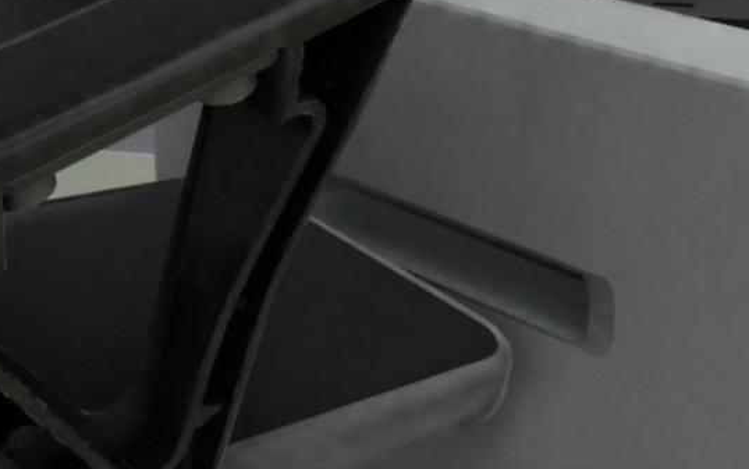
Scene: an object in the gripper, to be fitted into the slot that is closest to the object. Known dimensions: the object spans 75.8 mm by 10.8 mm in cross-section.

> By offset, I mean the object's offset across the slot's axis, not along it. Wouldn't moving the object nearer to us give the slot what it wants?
Yes
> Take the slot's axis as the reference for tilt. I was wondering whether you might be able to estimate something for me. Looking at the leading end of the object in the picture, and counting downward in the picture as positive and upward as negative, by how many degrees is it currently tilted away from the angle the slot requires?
+5.4°
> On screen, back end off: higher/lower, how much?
Higher, 5.4°
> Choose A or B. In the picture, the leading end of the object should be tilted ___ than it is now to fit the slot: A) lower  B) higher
B
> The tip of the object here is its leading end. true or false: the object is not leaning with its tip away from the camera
false
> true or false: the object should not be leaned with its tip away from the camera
true
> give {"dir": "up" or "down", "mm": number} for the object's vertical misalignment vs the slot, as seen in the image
{"dir": "down", "mm": 3.6}
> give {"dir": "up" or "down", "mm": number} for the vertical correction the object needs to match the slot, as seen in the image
{"dir": "up", "mm": 3.6}
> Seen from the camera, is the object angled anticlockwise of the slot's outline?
No
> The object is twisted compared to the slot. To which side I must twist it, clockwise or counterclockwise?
Counterclockwise
